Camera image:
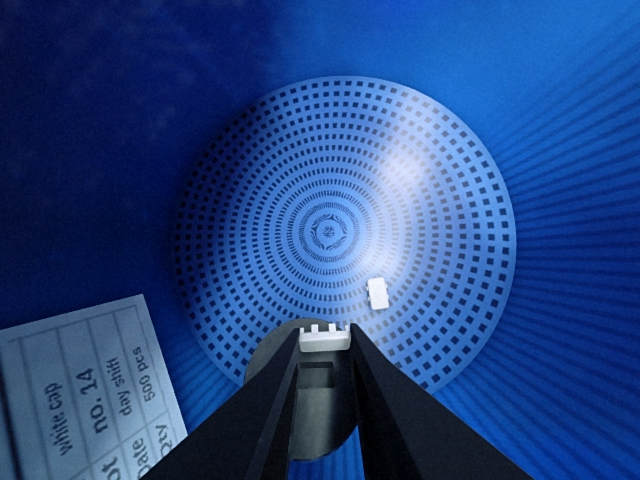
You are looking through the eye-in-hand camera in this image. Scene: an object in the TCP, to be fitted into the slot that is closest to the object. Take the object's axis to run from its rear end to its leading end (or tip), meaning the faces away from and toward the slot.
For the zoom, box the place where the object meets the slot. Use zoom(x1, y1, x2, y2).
zoom(230, 250, 410, 430)
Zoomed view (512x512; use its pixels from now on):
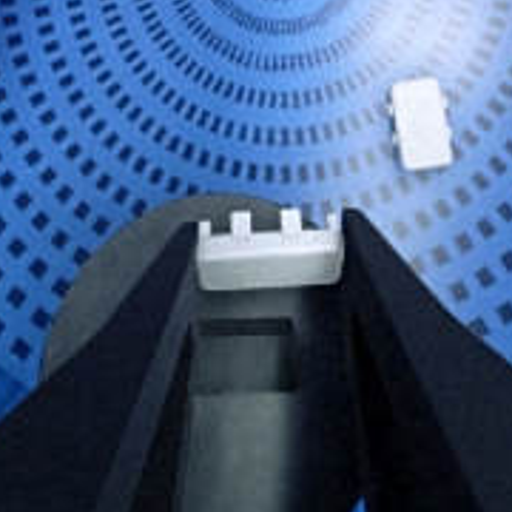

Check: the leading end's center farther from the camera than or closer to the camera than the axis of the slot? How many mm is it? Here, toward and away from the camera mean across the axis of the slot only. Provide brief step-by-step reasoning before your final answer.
Leading end at [269, 270], slot at [213, 355]
Gap along the axis ≈ 2.7 mm
Pushed straight in, it lands at [269, 276]
Its miss has a component of 73.2 px farther from the camera
Scale that way ≈ 6.33 px/mm
Offset = 73.2 / 6.33 = 11.6 mm
Answer: Farther, 11.6 mm

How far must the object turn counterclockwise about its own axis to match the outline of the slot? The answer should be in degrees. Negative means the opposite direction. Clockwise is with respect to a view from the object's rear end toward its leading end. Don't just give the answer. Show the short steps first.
Across its leading end, its midline runs from [207, 274] to [330, 267]
Matched to the slot, that would run from [207, 272] to [330, 268]
So it's rolled about 1° counterclockwise
Answer: -1

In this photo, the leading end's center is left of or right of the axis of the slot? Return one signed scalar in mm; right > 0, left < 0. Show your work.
Leading end at [269, 270], slot at [213, 355]
Gap along the axis ≈ 2.7 mm
Pushed straight in, it lands at [269, 276]
Its miss has a component of 60.1 px right
Scale that way ≈ 5.84 px/mm
Offset = 60.1 / 5.84 = 10.3 mm
Answer: 10.3

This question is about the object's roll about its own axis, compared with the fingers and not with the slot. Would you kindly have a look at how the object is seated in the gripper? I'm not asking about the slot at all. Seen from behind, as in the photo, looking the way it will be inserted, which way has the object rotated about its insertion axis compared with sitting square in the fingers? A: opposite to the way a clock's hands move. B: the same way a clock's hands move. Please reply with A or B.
A

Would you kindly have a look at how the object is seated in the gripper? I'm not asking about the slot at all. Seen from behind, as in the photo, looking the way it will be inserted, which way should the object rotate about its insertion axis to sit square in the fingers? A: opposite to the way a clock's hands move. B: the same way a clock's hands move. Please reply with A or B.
B
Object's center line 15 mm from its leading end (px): [269, 231]
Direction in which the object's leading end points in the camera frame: [0.01, 0.73, 0.68]
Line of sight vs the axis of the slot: 15 degrees
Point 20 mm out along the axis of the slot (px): [206, 313]
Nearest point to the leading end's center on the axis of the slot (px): [213, 350]
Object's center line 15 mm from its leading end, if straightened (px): [270, 233]
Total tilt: 1 degree
